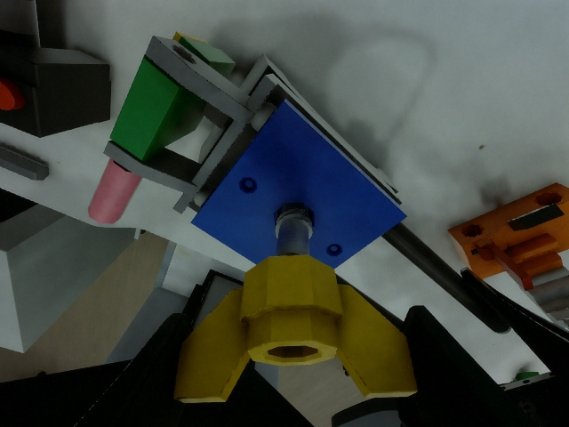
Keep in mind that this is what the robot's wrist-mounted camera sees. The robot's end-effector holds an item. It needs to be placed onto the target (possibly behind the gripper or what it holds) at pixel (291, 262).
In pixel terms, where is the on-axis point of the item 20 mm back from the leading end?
(291, 331)

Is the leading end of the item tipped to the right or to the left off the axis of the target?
left

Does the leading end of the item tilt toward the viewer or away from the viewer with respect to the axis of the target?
toward

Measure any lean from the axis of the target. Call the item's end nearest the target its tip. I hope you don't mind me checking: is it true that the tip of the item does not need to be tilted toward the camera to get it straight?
Yes

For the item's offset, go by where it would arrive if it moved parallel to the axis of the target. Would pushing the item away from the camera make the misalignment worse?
No

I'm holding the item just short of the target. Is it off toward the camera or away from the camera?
It's off toward the camera.

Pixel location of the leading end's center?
(290, 278)

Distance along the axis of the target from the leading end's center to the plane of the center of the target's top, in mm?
12 mm

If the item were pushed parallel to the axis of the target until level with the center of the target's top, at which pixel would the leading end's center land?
(291, 257)

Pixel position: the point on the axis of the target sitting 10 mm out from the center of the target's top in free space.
(290, 279)
